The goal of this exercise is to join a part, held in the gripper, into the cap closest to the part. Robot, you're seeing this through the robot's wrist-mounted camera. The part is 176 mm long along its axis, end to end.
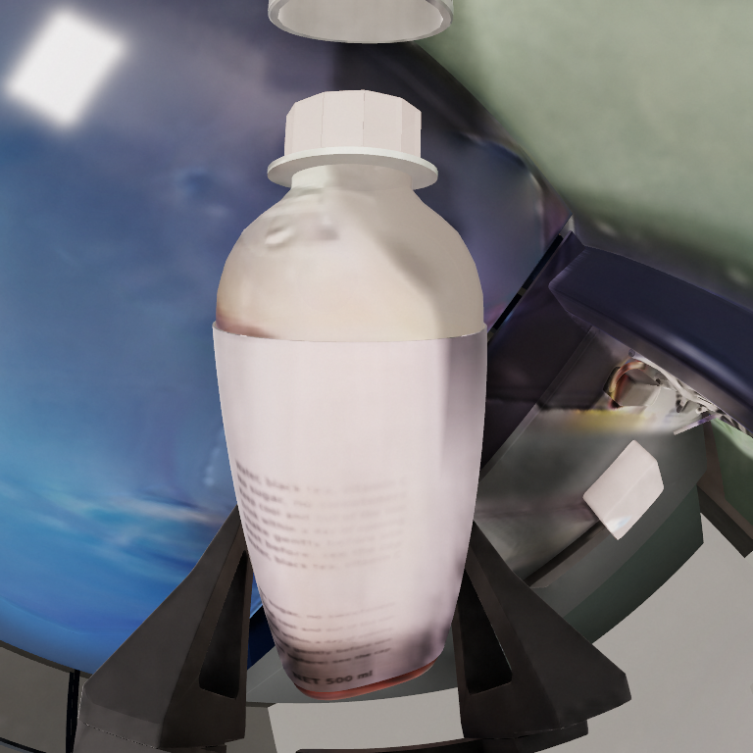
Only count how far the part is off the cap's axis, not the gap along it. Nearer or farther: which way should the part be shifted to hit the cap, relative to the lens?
Nearer
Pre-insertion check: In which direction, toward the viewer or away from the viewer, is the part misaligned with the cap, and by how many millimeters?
Away from the viewer, 14.2 mm
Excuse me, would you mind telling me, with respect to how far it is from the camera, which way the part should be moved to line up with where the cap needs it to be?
Nearer the camera
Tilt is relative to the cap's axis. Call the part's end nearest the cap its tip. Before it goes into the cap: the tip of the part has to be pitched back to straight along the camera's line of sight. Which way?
Toward the lens
